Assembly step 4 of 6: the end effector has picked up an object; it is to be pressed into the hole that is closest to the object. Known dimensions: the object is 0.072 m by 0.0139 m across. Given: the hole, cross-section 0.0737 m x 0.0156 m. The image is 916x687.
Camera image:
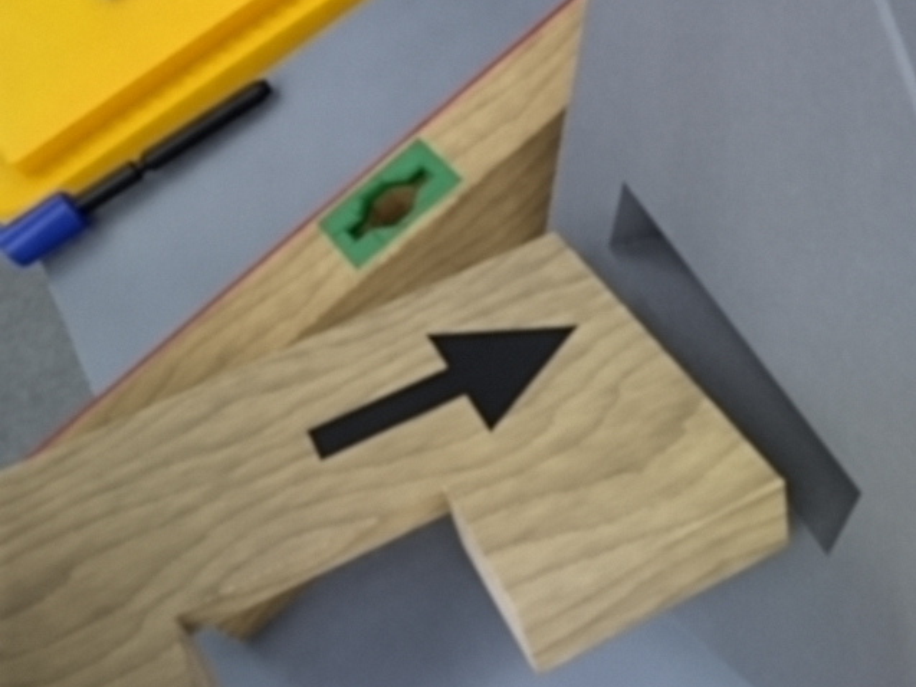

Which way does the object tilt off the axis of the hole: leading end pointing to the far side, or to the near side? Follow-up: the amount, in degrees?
10° to the near side

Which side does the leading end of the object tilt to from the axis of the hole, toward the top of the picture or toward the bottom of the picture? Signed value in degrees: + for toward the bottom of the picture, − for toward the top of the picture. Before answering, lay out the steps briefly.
Leading end at [658, 370]
50 mm back along its center line: [370, 505]
If it were straight, that would be at [357, 445]
The difference has a component of 63.3 px toward the bottom of the picture
At about 6.8 px/mm, that's 63.3 / 6.8 = 9.3 mm
Its tail end leans asin(9.3 / 50) = 11° that way, so its leading end points toward the top of the picture
=> -11

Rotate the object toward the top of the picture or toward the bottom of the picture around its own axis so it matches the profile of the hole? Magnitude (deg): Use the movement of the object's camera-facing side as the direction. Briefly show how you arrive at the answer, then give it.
Across its leading end, its midline runs from [653, 337] to [663, 401]
Matched to the hole, that would run from [658, 342] to [659, 396]
So it's rolled about 11° toward the top of the picture
=> 11° down

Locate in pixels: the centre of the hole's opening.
[716, 352]

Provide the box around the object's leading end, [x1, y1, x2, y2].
[555, 230, 789, 545]

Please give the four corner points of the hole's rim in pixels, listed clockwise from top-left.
[623, 180], [862, 493], [827, 557], [608, 248]

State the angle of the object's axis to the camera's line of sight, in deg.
73

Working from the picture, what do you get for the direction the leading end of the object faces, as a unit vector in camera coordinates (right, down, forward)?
[0.89, -0.41, 0.21]

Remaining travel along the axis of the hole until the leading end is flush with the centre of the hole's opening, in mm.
11.1 mm

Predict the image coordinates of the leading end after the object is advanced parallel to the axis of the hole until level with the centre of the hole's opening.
[717, 355]
